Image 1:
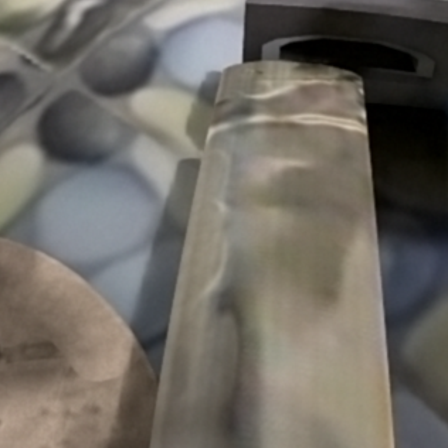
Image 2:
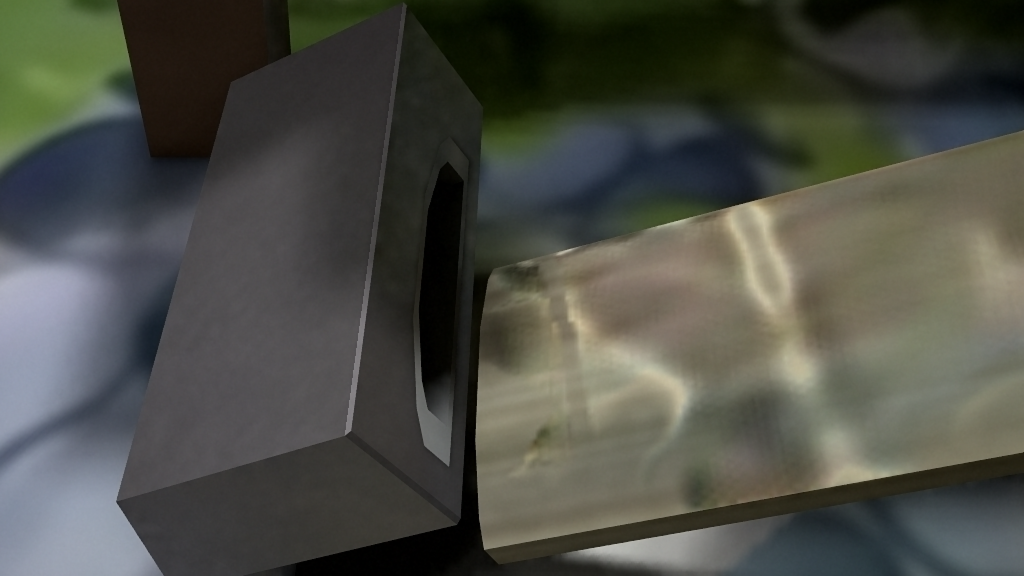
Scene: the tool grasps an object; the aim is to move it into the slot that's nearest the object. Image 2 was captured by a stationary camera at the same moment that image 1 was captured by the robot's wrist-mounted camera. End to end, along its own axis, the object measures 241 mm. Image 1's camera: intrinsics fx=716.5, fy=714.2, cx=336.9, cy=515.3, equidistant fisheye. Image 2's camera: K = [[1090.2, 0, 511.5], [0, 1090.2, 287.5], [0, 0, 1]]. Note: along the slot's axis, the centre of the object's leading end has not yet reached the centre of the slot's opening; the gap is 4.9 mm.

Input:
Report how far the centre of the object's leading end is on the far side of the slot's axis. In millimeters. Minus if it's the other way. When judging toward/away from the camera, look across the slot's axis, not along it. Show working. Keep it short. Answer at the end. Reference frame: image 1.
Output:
Image 1: leading end at (292, 73), slot at (349, 53)
Image 2: leading end at (490, 397), slot at (440, 275)
Let g be the gap along the axis, d the offset away from image 1's camera, and s the offset to the right in image 1
s ≈ -19.2 mm
In image 1 it looks 4.4 mm out along the axis: 0.31 g + 0.94 d + 0.12 s = 4.4
In image 2 it looks 1.1 mm out along the axis: 0.9 g + 0.35 d + 0.27 s = 1.1
Solving: g = 4.8 mm, d = 5.5 mm
Answer: 5.5
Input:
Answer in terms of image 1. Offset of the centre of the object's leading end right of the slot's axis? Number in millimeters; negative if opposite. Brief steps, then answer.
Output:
Leading end at (292, 73), slot at (349, 53)
Gap along the axis ≈ 4.9 mm
Pushed straight in, it lands at (292, 68)
Its miss has a component of 57.0 px left
Scale that way ≈ 2.97 px/mm
Offset = 57.0 / 2.97 = 19.2 mm
Answer: -19.2
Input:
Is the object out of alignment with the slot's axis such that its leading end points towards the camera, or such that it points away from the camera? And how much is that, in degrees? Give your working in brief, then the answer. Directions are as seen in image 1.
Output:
Leading end at (292, 73)
50 mm back along its center line: (287, 144)
If it were straight, that would be at (288, 129)
The difference has a component of 15.1 px away from the camera
At about 3.1 px/mm, that's 15.1 / 3.1 = 4.9 mm
Its rear end leans asin(4.9 / 50) = 6° that way, so its leading end points towards the camera
Answer: 6° towards
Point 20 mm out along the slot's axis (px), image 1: (352, 71)
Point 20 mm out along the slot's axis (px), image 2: (560, 234)
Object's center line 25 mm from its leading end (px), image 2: (661, 359)
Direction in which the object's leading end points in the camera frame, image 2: [-0.92, 0.24, 0.32]
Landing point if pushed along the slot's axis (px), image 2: (460, 406)
